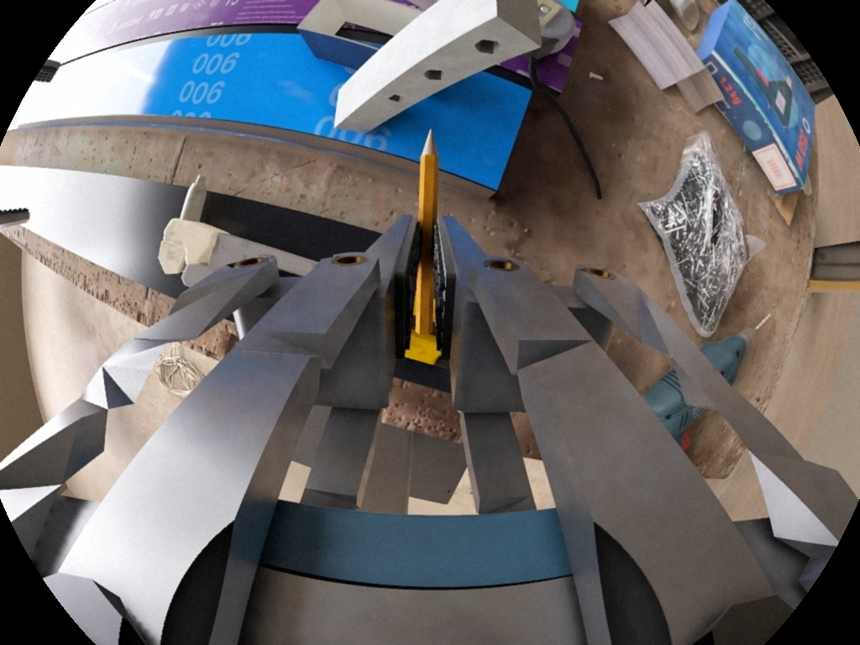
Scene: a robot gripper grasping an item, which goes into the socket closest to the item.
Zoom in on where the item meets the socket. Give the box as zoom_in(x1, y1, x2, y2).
zoom_in(340, 20, 520, 200)
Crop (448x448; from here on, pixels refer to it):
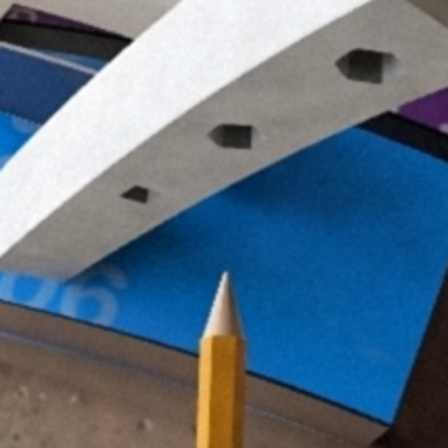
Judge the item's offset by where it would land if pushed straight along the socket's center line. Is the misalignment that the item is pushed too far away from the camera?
No
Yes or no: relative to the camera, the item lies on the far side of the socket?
No
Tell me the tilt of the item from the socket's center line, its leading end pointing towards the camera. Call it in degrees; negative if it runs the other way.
5
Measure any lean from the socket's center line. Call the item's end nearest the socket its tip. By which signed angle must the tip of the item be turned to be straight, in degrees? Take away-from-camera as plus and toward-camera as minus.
+5°
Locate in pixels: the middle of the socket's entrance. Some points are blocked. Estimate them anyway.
[236, 136]
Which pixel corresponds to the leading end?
[226, 272]
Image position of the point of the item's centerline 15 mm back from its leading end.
[223, 356]
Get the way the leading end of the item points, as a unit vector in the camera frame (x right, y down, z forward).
[0.03, -0.95, -0.32]
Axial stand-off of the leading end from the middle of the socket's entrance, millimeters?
28.6 mm
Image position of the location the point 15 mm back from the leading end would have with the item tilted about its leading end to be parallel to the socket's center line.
[221, 355]
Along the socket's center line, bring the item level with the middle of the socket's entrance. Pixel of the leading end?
[235, 132]
